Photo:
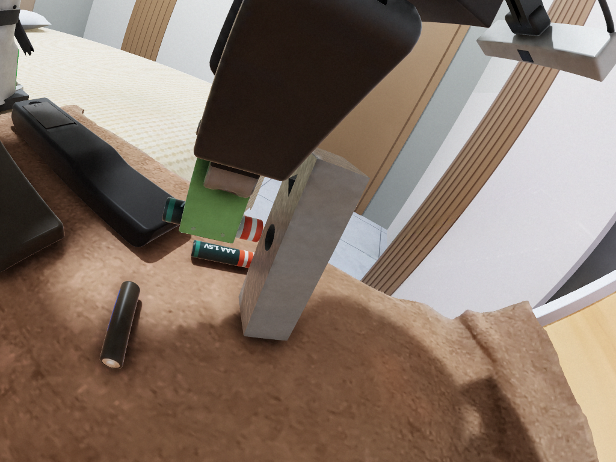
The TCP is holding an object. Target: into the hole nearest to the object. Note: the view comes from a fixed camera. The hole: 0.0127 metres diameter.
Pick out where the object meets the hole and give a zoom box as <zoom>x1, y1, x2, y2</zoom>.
<zoom>200, 200, 300, 300</zoom>
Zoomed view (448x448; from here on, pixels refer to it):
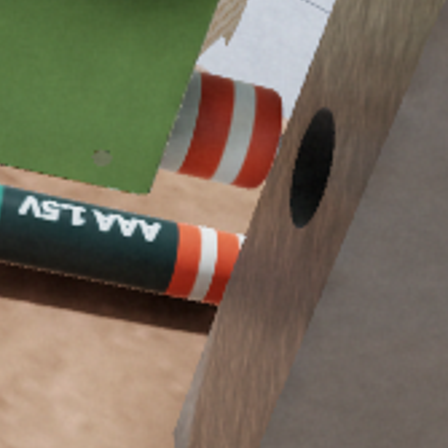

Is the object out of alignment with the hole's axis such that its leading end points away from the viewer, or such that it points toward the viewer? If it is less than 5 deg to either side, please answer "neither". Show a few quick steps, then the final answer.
If it were straight, the object would be seen about 75° from end-on
It's seen about 75° from end-on
Its back end leans 75 - 75 = 0°
Answer: neither

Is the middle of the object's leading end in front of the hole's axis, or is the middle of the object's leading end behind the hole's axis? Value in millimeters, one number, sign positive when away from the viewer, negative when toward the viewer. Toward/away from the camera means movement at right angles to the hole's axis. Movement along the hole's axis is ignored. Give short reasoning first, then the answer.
Leading end at (277, 142), hole at (311, 167)
Gap along the axis ≈ 4.4 mm
Pushed straight in, it lands at (318, 152)
Its miss has a component of 3.1 px toward the viewer
Scale that way ≈ 2.86 px/mm
Offset = 3.1 / 2.86 = 1.1 mm
Answer: -1.1
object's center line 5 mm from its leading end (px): (230, 131)
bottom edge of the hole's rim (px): (297, 228)
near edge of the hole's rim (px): (329, 172)
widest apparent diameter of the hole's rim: 124 px
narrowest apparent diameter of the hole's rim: 36 px
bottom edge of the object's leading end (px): (266, 192)
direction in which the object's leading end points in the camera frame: [0.89, 0.22, 0.40]
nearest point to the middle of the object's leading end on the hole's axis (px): (270, 157)
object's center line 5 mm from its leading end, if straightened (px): (230, 131)
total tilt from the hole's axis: 0 deg
